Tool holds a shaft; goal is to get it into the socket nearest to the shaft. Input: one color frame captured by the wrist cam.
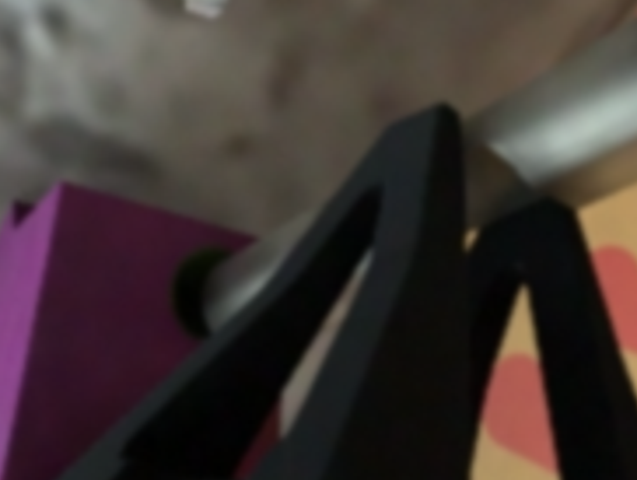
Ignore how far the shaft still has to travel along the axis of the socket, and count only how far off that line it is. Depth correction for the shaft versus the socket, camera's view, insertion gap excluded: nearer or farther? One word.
nearer
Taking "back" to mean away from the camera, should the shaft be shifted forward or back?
forward
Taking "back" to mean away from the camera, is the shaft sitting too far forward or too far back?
too far back
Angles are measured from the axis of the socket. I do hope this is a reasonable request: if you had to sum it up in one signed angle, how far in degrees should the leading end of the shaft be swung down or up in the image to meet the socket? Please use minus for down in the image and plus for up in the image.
-3°
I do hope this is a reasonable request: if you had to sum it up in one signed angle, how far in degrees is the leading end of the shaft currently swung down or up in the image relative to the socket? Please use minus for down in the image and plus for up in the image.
+3°
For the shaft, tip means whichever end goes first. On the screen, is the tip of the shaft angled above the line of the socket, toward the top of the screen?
Yes
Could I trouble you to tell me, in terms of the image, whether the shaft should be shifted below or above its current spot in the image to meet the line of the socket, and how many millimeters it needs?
Above, 4 mm
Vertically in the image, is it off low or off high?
Low
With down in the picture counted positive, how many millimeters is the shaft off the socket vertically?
4 mm
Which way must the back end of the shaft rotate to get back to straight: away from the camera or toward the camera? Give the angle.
Toward the camera, 2°
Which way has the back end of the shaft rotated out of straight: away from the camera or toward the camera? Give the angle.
Away from the camera, 2°
